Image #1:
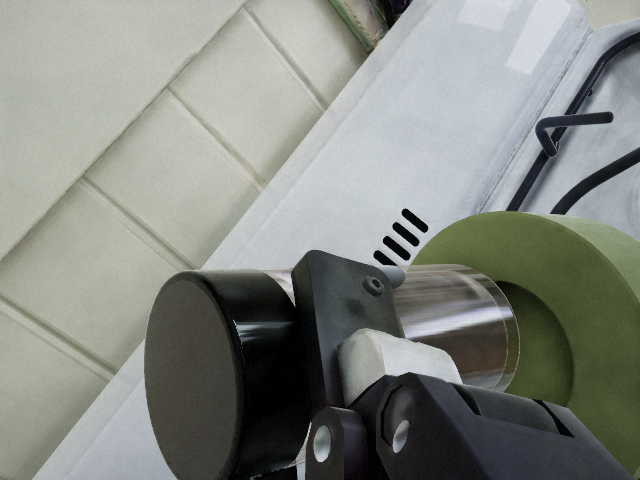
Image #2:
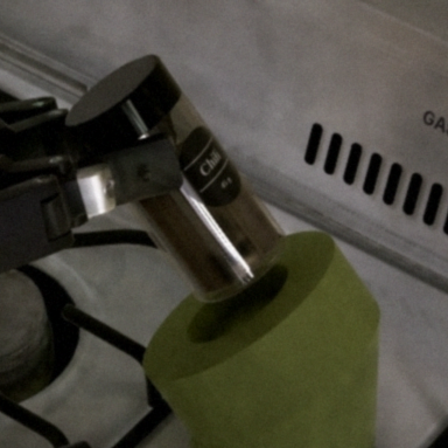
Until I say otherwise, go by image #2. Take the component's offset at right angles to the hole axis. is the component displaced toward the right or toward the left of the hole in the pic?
toward the right
